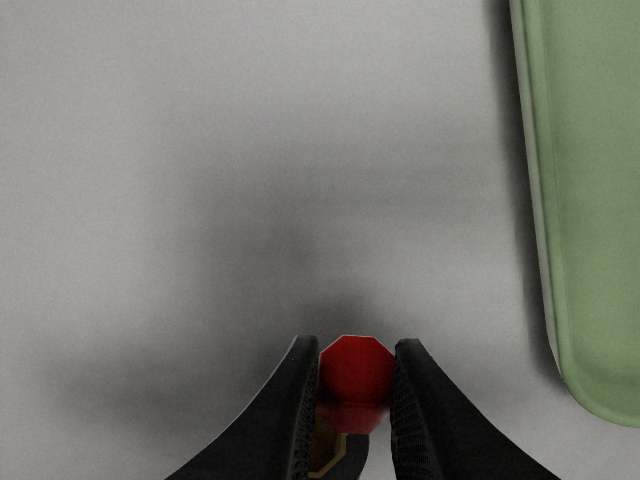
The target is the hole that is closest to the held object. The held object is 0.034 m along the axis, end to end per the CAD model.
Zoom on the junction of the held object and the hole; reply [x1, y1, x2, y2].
[170, 190, 460, 480]
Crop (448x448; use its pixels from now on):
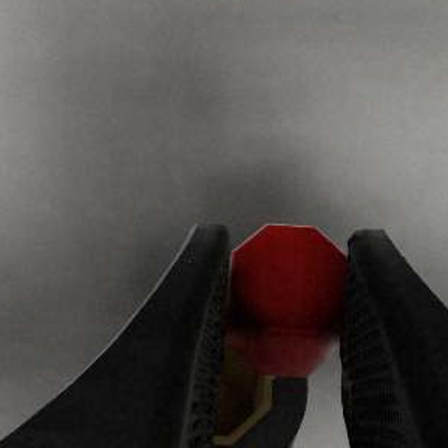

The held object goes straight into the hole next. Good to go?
Not yet. Move the held object 10.7 mm to the left and 3.2 mm further from the camera. Then guide it straight in.

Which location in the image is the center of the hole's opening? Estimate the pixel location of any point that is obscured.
(207, 376)

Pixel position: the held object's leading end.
(270, 373)

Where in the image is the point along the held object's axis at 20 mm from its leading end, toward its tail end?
(282, 321)

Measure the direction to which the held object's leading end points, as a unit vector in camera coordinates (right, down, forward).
[-0.05, 0.67, 0.74]

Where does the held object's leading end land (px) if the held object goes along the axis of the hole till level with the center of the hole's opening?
(261, 405)

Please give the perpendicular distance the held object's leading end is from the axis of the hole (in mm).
11.2
